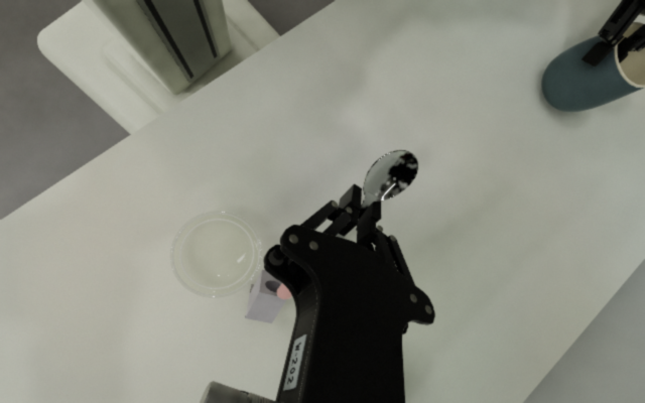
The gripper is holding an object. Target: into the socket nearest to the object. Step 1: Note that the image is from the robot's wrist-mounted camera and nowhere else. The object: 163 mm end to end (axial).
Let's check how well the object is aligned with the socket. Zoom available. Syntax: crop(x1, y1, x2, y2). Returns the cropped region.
crop(230, 240, 340, 350)
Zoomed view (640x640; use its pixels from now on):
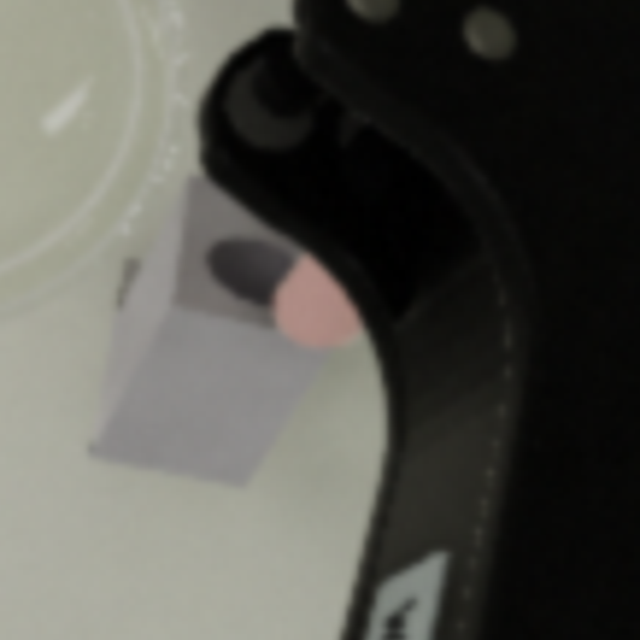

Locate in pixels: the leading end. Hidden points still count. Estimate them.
(301, 330)

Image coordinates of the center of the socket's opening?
(258, 271)

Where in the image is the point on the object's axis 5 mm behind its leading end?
(316, 314)

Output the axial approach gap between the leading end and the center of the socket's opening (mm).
1.7

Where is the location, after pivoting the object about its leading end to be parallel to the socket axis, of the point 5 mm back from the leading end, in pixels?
(313, 310)

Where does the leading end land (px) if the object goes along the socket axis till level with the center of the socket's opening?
(296, 336)

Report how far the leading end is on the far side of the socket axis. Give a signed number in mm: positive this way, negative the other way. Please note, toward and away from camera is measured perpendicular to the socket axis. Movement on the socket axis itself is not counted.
-6.7

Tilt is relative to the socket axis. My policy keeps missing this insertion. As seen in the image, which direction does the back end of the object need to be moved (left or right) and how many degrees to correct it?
Left, 8 degrees

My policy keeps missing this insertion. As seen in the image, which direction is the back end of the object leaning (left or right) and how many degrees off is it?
Right, 8 degrees

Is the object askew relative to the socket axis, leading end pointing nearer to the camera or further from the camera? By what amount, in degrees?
2° further

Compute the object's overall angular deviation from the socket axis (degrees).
8
